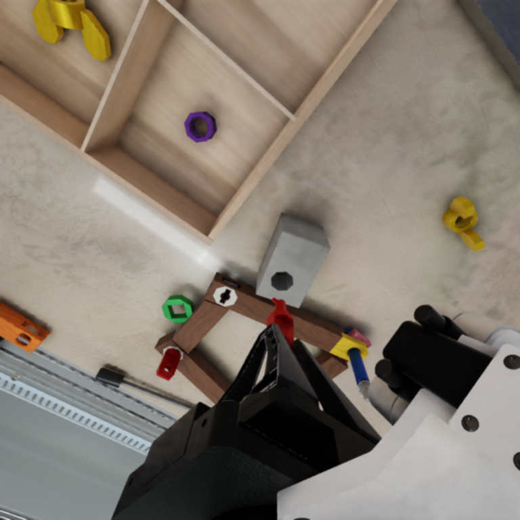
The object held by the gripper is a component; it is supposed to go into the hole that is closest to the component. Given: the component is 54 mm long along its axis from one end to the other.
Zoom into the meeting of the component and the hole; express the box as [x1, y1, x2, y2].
[230, 240, 340, 350]
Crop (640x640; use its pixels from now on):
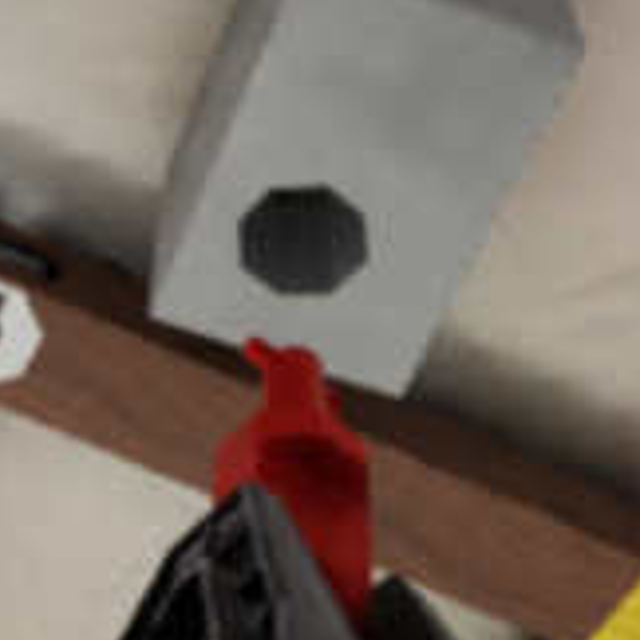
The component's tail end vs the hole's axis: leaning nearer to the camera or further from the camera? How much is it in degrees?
0°
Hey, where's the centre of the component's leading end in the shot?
(293, 364)
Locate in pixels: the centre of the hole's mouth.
(302, 241)
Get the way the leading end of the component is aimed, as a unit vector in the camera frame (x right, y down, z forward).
[0.07, -0.46, 0.88]
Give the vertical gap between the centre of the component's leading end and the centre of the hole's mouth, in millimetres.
33.3 mm
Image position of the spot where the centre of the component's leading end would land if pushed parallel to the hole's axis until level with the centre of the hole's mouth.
(291, 232)
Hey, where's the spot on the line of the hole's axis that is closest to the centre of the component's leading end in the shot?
(305, 374)
